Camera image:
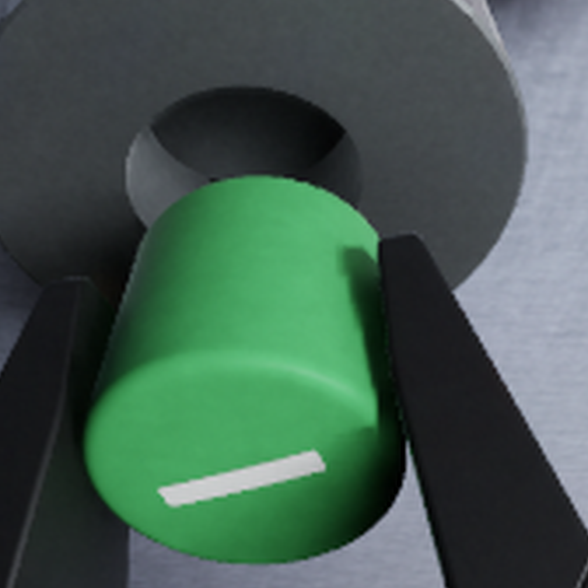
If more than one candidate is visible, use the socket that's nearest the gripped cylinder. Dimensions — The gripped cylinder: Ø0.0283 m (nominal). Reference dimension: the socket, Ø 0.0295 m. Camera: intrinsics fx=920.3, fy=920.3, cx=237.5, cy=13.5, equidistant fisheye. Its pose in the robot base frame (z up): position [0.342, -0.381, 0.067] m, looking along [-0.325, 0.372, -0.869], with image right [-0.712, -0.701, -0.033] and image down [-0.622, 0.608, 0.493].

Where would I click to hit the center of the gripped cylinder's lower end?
(263,280)
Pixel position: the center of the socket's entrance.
(244,184)
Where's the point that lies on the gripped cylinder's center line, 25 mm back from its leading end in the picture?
(244,444)
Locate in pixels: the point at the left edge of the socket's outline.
(125,180)
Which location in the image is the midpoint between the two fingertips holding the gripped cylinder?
(222,282)
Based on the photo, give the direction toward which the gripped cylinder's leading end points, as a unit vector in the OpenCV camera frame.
[0.09, -0.35, 0.93]
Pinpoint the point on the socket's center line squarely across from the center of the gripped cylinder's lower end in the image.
(240,276)
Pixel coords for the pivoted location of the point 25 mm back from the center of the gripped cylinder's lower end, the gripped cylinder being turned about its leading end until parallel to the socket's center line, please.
(259,471)
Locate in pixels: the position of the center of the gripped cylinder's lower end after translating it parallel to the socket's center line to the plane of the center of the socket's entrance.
(265,188)
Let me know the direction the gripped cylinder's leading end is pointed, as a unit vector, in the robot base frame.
[-0.15, 0.07, -0.99]
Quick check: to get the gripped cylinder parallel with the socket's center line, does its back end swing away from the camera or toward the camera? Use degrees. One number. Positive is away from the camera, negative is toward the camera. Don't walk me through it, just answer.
9
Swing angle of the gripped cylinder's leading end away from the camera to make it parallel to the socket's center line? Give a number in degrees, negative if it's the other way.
-9
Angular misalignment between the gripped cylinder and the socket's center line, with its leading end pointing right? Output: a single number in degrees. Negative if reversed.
3
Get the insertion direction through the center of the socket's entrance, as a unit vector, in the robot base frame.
[0.00, 0.00, -1.00]
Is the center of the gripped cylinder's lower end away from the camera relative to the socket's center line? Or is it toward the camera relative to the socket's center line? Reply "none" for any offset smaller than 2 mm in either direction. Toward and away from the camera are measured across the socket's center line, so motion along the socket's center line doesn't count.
none
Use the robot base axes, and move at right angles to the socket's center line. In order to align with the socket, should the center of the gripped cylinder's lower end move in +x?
yes
